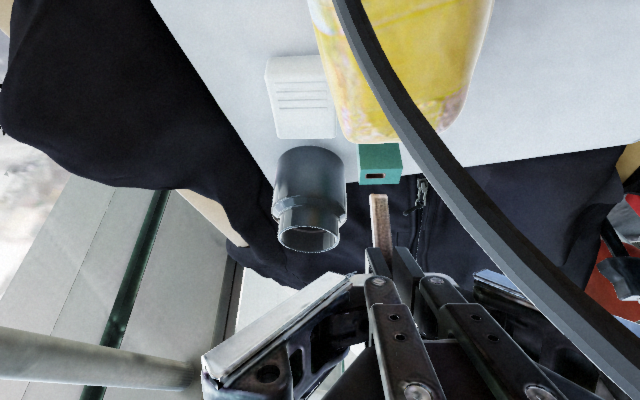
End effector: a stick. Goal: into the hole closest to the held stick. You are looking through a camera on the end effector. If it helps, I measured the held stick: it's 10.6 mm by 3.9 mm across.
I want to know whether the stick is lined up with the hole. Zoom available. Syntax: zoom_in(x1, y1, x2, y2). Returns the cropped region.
zoom_in(310, 150, 430, 270)
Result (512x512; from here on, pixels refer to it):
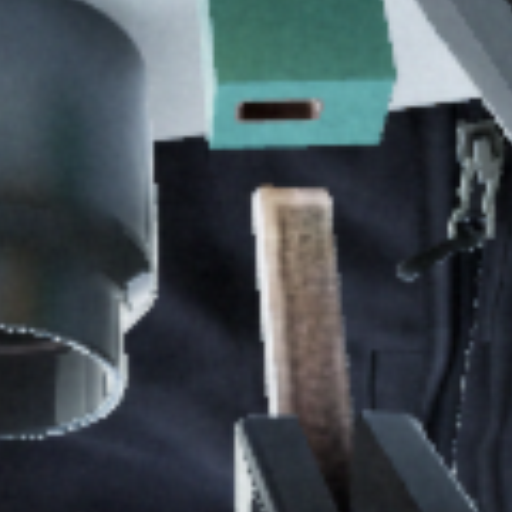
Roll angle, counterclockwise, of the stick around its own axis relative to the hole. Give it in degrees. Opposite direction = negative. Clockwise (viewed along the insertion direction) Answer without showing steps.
-7
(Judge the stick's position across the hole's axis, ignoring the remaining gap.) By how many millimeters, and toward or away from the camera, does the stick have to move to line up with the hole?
2 mm away from the camera.
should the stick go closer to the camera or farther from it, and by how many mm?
farther from the camera, 2 mm
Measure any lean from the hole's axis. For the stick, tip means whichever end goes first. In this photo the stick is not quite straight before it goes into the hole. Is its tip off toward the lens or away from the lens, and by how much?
Toward the lens, 9°
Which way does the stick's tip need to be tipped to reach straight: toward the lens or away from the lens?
Away from the lens, by 9°.
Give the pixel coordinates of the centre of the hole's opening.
(278, 110)
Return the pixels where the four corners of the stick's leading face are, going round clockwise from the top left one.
(256, 184), (330, 186), (323, 198), (250, 196)
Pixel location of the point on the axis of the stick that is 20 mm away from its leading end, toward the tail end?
(302, 324)
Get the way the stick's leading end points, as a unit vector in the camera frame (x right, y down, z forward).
[-0.01, -0.91, 0.41]
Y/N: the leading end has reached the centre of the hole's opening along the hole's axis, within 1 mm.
no
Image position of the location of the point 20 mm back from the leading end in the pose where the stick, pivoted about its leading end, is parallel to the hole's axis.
(305, 314)
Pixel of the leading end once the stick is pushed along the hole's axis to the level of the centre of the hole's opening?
(279, 103)
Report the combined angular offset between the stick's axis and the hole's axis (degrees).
9
